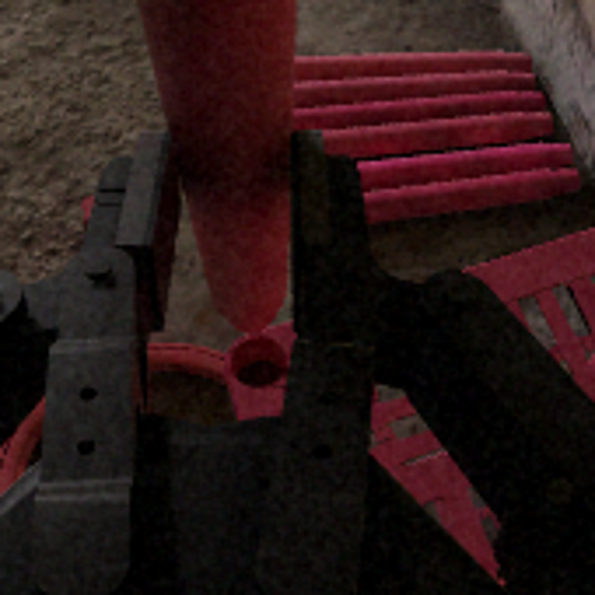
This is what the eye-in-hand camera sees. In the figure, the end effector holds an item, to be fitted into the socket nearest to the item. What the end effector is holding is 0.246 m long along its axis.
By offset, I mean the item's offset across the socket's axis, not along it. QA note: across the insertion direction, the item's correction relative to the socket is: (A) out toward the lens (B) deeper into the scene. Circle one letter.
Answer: A

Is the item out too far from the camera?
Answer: Yes

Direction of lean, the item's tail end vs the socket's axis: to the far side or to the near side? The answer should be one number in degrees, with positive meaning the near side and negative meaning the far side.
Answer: +13

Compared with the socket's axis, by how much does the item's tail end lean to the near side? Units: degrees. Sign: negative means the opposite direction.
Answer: +13
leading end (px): (250, 307)
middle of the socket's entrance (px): (258, 362)
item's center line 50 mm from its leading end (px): (245, 263)
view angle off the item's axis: 15°
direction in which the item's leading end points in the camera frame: [0.03, 0.39, 0.92]

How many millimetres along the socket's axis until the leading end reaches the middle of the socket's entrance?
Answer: Hard to tell at this size: about 5 to 39 mm. A closer look would help.
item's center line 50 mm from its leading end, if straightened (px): (239, 229)
